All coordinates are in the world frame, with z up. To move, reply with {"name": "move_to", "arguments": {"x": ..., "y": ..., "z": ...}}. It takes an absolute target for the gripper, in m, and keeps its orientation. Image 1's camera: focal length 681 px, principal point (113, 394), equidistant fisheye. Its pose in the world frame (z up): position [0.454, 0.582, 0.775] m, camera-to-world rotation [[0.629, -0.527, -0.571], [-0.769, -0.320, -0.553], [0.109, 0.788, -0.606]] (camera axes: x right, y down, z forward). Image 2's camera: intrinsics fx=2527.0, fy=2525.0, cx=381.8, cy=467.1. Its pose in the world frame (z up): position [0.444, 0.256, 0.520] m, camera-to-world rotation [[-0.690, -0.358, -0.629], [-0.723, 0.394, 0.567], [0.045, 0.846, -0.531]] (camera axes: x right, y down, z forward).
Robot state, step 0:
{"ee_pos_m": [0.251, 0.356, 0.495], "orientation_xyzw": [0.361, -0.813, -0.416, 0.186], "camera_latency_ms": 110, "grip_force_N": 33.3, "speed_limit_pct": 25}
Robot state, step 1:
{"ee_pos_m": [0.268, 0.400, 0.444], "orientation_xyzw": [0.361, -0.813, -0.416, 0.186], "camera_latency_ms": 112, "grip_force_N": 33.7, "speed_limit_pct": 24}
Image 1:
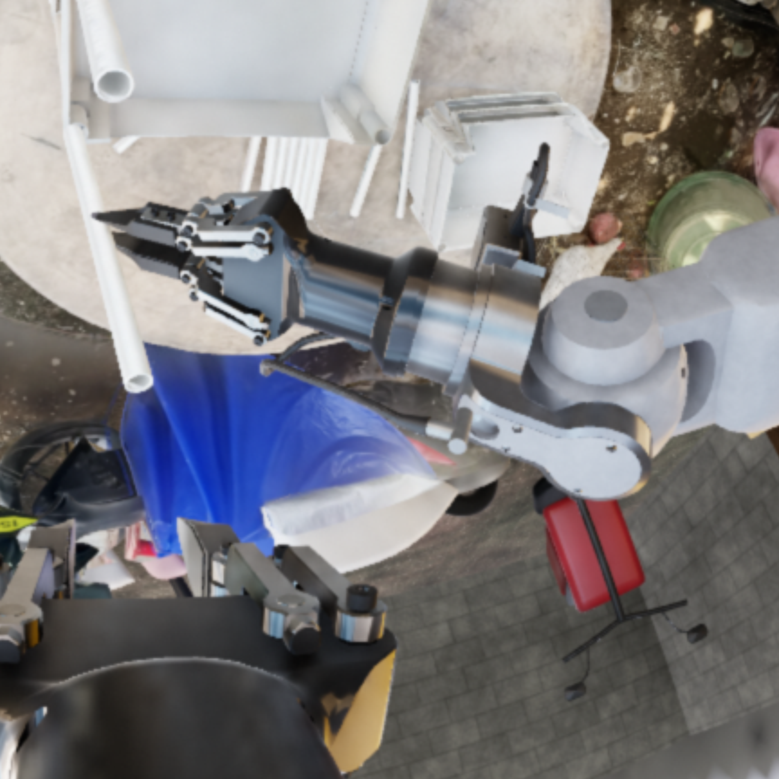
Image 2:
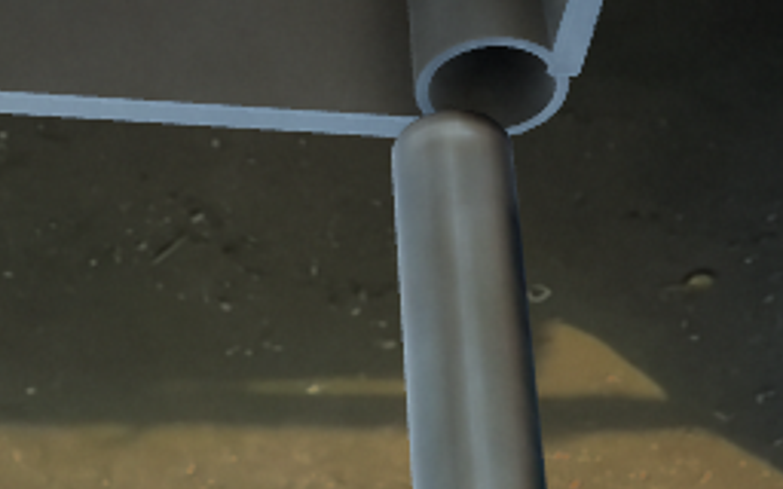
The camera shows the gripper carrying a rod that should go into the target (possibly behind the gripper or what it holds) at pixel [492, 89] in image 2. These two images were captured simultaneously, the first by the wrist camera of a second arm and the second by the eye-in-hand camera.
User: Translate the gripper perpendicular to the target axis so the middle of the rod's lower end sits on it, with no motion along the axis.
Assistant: {"name": "move_to", "arguments": {"x": 0.266, "y": 0.394, "z": 0.444}}

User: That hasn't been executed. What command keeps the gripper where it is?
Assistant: {"name": "move_to", "arguments": {"x": 0.268, "y": 0.400, "z": 0.444}}
